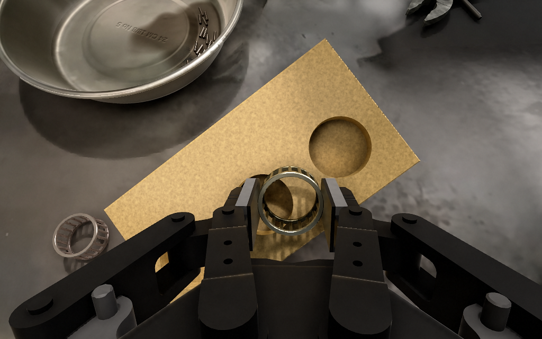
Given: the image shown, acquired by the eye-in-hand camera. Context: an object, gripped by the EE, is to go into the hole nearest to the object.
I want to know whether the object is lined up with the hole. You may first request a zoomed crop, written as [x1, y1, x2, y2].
[200, 110, 380, 290]
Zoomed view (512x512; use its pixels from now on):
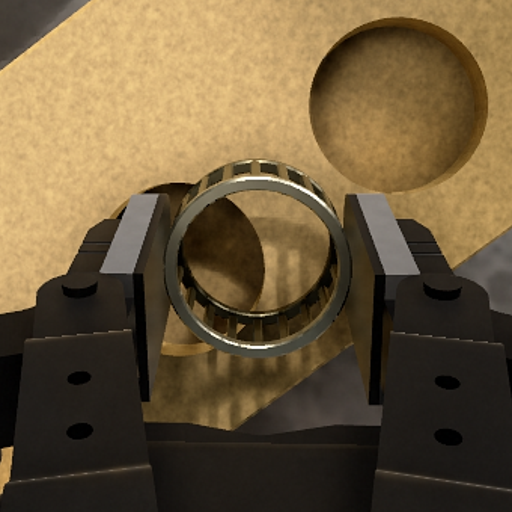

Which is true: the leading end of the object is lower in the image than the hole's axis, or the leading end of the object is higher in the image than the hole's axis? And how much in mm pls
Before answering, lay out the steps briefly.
Leading end at (256, 241), hole at (178, 269)
Gap along the axis ≈ 3.8 mm
Pushed straight in, it lands at (256, 240)
Its miss has a component of 29.8 px up in the image
Scale that way ≈ 4.95 px/mm
Offset = 29.8 / 4.95 = 6.0 mm
Answer: higher, 6.0 mm

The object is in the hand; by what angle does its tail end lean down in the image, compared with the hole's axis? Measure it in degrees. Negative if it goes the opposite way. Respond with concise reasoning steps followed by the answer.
Leading end at (256, 241)
10 mm back along its center line: (256, 256)
If it were straight, that would be at (255, 246)
The difference has a component of 10.1 px down in the image
At about 5.41 px/mm, that's 10.1 / 5.41 = 1.9 mm
Its tail end leans asin(1.9 / 10) = 11° that way, so its leading end points up in the image
Answer: 11
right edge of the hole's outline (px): (264, 270)
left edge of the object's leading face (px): (171, 241)
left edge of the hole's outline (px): (92, 268)
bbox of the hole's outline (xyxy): [93, 183, 264, 355]
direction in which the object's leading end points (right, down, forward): [0.06, -0.19, 0.98]
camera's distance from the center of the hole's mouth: 17.0 cm
